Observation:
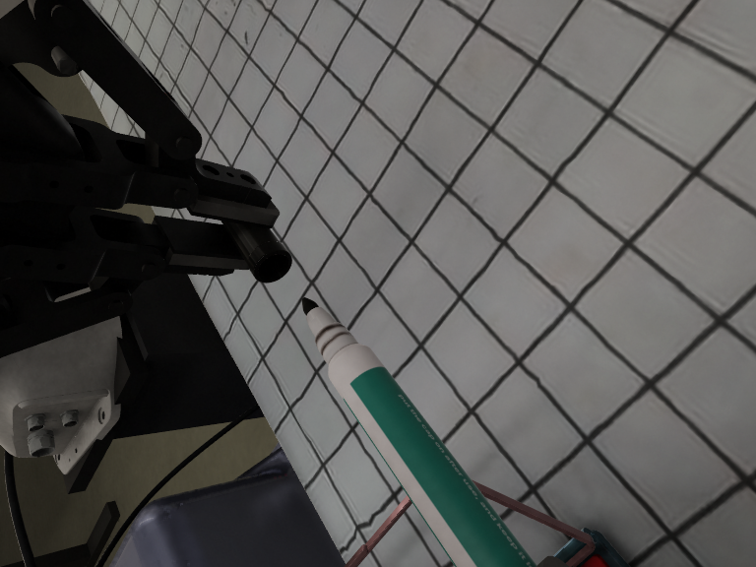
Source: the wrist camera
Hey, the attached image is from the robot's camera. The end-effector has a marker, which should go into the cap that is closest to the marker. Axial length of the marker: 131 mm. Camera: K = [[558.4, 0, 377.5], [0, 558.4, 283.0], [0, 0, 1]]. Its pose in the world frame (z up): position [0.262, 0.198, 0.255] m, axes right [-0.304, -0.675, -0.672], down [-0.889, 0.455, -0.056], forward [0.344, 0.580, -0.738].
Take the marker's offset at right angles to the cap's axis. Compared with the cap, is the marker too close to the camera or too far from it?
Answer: Too close
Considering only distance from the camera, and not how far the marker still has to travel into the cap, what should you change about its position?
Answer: Move it farther from the camera
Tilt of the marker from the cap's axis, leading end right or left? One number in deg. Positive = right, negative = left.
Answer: 0
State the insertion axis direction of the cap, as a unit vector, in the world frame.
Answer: [0.92, 0.39, -0.01]
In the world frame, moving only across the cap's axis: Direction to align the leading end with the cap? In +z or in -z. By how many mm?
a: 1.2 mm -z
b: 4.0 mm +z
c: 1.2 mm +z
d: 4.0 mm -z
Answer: d
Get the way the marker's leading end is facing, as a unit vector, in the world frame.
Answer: [0.92, 0.40, -0.01]
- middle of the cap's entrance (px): (273, 267)
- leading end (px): (303, 298)
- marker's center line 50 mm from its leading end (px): (382, 408)
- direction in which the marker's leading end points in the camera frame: [-0.54, -0.64, 0.55]
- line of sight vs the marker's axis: 53 degrees
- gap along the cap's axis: 25.5 mm
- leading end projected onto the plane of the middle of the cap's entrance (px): (272, 254)
